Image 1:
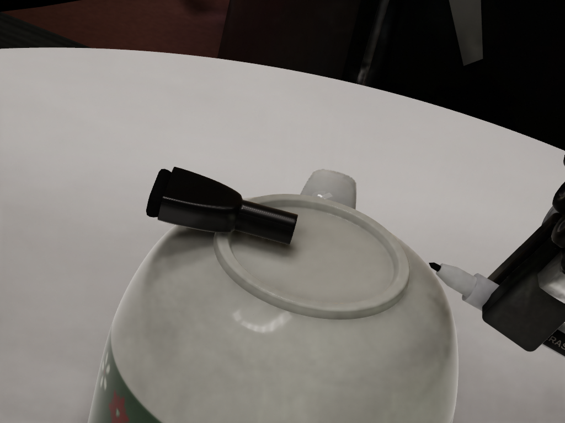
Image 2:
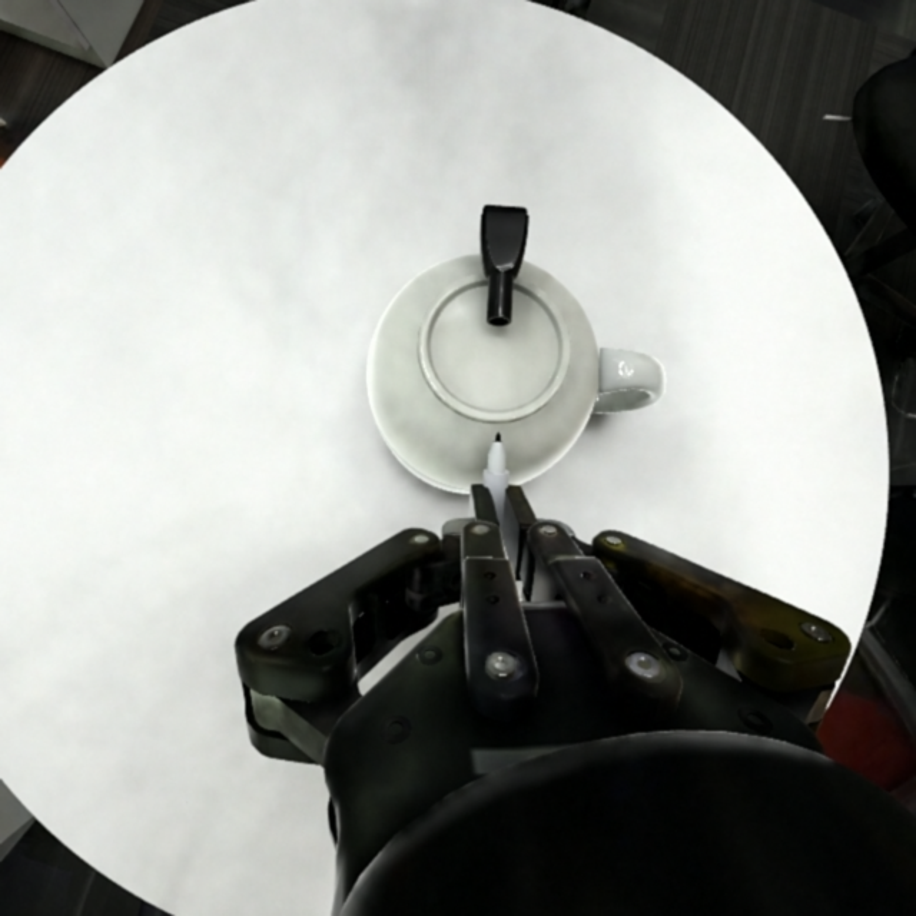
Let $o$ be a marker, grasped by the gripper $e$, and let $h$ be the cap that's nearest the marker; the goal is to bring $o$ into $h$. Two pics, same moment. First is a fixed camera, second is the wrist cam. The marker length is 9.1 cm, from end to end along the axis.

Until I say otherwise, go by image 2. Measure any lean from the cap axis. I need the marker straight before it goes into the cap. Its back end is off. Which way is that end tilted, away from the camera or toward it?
Away from the camera.
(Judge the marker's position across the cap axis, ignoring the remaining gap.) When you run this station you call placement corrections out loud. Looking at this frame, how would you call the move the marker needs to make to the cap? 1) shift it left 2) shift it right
1
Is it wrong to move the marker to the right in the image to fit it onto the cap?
Yes
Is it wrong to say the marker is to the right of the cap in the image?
No
